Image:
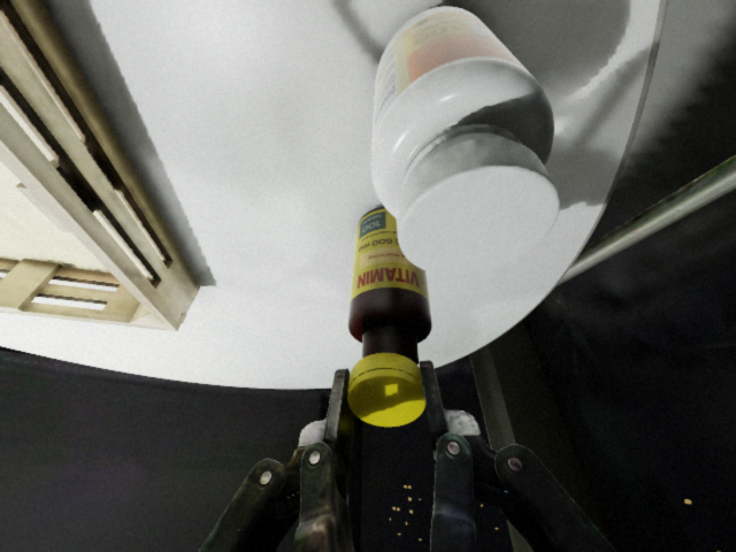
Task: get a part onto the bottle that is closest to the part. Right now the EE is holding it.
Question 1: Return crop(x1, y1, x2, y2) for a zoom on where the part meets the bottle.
crop(330, 290, 460, 420)
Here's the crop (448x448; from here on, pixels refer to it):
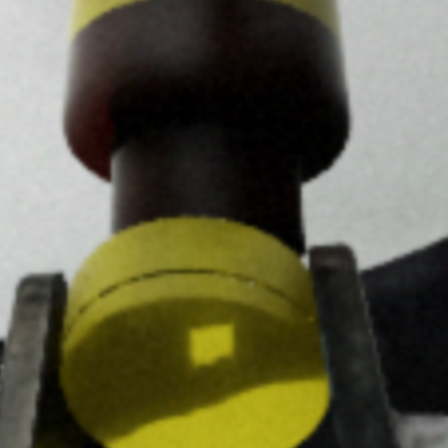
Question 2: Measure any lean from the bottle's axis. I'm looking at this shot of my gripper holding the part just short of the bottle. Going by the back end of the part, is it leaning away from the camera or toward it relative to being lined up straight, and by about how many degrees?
Toward the camera, 26°
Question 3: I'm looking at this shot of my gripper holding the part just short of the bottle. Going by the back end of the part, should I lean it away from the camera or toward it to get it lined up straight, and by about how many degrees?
Away from the camera, 26°
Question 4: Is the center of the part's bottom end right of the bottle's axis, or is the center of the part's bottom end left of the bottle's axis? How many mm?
2 mm left
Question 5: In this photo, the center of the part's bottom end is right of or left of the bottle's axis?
left
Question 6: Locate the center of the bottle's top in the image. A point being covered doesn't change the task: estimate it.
(206, 251)
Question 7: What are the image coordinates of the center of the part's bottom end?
(194, 310)
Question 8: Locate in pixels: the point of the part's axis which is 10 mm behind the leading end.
(194, 365)
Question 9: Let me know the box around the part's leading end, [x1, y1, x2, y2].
[67, 215, 322, 393]
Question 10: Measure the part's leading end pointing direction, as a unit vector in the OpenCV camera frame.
[0.06, -0.47, 0.88]
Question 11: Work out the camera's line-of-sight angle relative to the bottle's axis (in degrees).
72
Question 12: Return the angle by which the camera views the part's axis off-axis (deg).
49
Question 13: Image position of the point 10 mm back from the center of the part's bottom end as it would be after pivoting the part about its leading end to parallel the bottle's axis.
(194, 379)
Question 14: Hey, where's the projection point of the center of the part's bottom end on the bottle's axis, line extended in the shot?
(207, 310)
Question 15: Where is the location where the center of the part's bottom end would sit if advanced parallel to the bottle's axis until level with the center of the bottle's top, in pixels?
(193, 252)
